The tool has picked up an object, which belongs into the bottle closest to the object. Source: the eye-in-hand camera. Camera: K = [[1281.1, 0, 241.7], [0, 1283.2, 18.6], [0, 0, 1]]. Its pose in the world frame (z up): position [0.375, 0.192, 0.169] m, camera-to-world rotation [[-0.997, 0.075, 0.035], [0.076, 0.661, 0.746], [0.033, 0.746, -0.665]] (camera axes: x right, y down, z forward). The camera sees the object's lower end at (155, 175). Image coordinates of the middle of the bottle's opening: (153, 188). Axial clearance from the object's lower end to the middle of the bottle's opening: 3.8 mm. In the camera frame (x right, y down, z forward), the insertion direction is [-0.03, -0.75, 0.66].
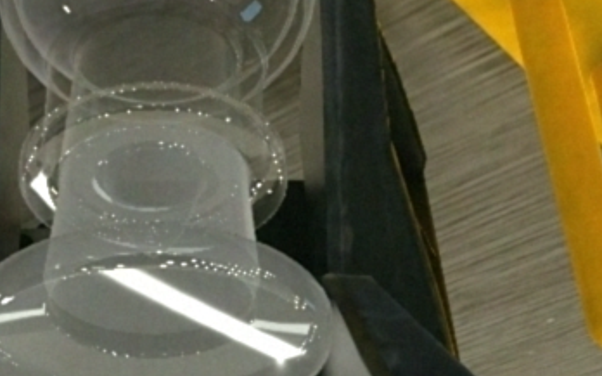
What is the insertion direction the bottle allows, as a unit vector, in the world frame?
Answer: [0.00, 0.00, -1.00]
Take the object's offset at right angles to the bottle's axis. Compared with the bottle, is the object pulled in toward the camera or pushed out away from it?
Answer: Pulled in
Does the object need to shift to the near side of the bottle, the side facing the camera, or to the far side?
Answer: far
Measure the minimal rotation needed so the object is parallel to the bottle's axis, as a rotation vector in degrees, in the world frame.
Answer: [0, 0, 0]
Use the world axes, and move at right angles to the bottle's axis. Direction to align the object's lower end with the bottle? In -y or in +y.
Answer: +y
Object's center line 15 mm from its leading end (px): (152, 289)
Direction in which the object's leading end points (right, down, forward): [-0.02, -0.74, 0.67]
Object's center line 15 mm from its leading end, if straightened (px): (153, 289)
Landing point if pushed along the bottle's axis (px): (155, 148)
